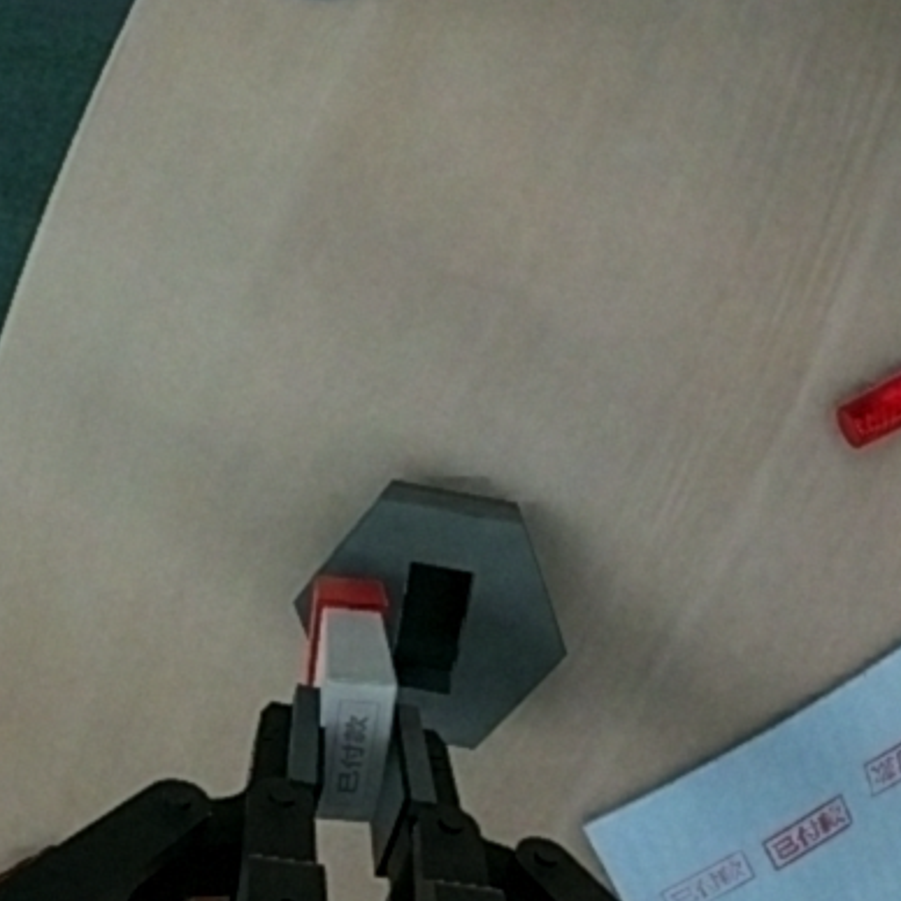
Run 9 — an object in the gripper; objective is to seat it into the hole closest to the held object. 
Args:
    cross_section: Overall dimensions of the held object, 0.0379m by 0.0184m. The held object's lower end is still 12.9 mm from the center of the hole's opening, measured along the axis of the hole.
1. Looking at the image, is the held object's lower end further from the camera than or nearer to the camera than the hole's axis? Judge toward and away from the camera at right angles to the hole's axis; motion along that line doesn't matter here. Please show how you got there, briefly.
Leading end at (341, 641), hole at (430, 629)
Gap along the axis ≈ 12.9 mm
Pushed straight in, it lands at (347, 627)
Its miss has a component of 21.7 px further from the camera
Scale that way ≈ 3.18 px/mm
Offset = 21.7 / 3.18 = 6.8 mm
So: Further
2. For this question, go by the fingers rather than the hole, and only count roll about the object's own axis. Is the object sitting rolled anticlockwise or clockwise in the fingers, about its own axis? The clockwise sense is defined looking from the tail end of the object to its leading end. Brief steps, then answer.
Across its leading end, its midline runs from (309, 638) to (373, 644)
Square in the fingers, that would run from (309, 635) to (372, 647)
So it's rolled about 6° anticlockwise
So: Anticlockwise
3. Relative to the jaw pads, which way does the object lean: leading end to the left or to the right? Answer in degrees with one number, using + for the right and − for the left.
1
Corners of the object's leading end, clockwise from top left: (316, 574), (382, 581), (364, 704), (302, 698)
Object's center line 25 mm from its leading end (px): (344, 676)
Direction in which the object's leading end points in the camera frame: [0.00, -0.27, 0.96]
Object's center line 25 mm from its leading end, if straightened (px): (326, 673)
